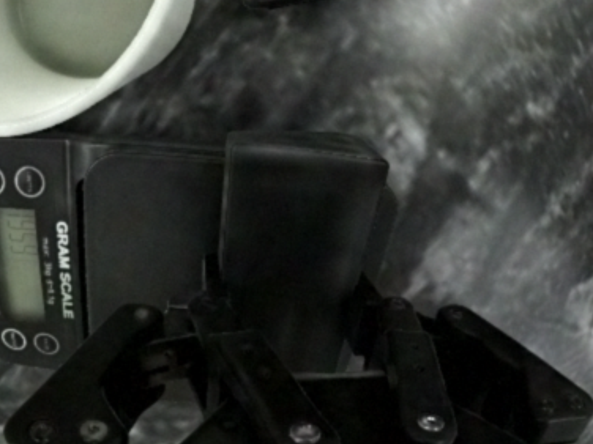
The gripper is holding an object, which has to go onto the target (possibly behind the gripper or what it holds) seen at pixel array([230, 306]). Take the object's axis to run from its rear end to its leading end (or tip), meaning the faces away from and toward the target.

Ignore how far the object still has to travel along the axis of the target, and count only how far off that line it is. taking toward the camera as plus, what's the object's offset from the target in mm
+13.9 mm
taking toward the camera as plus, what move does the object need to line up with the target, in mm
-13.9 mm
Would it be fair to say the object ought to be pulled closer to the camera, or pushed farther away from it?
pushed
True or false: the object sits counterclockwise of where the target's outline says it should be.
True.
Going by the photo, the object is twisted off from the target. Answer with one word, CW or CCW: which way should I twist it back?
CW
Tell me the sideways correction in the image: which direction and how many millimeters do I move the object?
Left, 19.8 mm
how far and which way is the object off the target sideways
19.8 mm right
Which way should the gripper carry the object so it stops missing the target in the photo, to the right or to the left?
It should carry it to the left.
